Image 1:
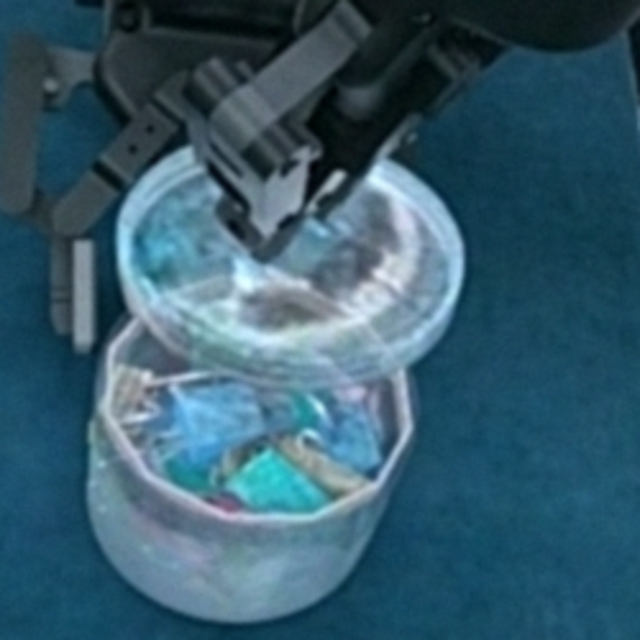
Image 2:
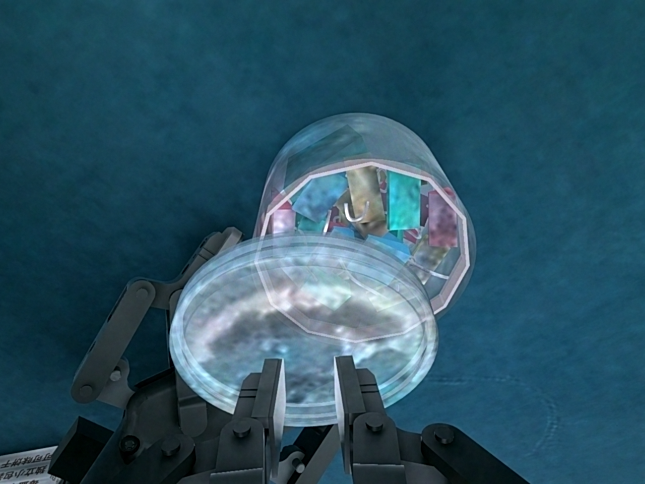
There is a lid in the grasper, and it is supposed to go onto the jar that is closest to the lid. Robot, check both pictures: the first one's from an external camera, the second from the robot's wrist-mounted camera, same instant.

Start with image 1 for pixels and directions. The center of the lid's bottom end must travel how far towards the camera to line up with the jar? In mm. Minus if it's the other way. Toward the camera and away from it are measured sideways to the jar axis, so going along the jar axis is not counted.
+28.8

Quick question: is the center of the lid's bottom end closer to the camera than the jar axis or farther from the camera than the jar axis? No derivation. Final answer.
Farther

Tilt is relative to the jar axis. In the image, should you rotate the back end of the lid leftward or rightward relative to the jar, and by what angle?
Rightward, 6°

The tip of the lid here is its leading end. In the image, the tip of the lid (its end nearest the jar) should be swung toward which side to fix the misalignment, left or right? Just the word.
left

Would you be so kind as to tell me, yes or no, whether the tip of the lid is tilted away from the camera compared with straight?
No

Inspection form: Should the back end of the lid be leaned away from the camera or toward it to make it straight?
The back end should be leaned 2° toward the camera.
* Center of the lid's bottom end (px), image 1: (293, 266)
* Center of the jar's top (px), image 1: (264, 389)
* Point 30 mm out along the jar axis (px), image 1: (280, 328)
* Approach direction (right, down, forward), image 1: [-0.32, 0.60, 0.73]
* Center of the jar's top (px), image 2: (362, 263)
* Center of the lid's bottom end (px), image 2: (305, 331)
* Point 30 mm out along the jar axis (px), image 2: (369, 308)
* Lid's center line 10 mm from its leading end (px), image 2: (305, 351)
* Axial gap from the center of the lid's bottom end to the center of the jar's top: 25.9 mm
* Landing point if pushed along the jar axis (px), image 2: (306, 291)
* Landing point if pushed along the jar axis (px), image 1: (279, 320)
